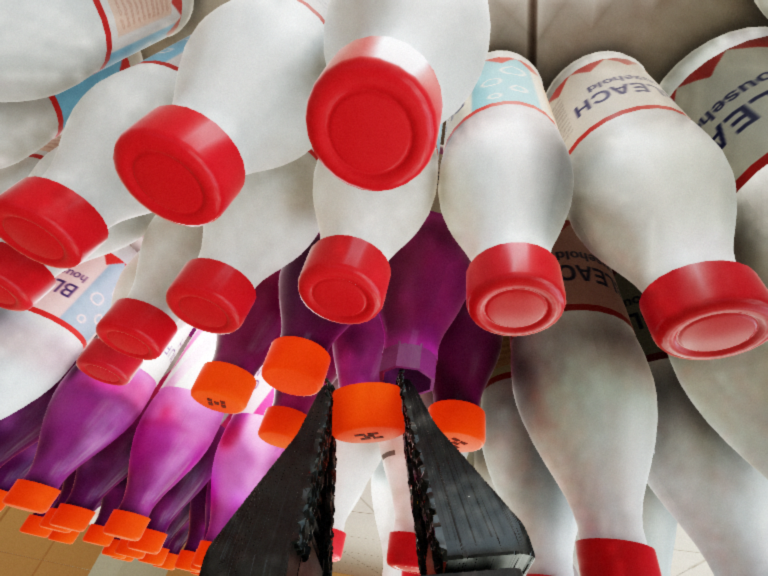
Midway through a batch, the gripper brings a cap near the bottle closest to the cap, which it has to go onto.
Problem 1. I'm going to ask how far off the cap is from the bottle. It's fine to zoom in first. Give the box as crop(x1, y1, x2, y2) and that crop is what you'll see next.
crop(280, 300, 500, 520)
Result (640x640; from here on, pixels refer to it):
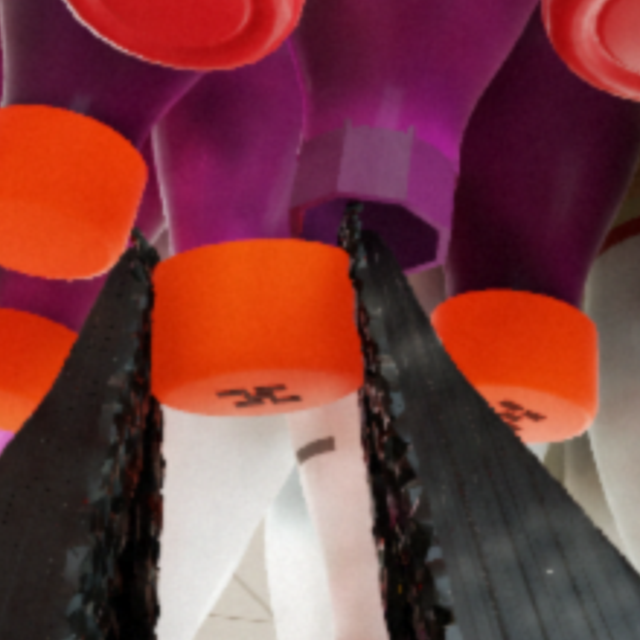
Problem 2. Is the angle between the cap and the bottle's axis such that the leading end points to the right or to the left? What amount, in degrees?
Left, 13.6°
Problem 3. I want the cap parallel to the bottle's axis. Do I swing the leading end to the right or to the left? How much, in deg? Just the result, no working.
Right, 13.6°
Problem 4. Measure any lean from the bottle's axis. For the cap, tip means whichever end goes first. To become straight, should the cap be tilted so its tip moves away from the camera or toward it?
It should be tilted so its tip moves away from the camera.
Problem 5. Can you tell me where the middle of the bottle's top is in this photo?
(368, 236)
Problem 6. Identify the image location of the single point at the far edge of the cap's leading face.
(249, 309)
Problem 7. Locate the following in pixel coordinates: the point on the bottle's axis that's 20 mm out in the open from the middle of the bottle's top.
(350, 371)
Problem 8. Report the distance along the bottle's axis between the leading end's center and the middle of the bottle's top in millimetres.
8.8 mm
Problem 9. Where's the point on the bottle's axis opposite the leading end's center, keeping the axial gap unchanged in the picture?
(360, 293)
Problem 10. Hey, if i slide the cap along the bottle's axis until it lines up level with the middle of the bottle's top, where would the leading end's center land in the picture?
(265, 221)
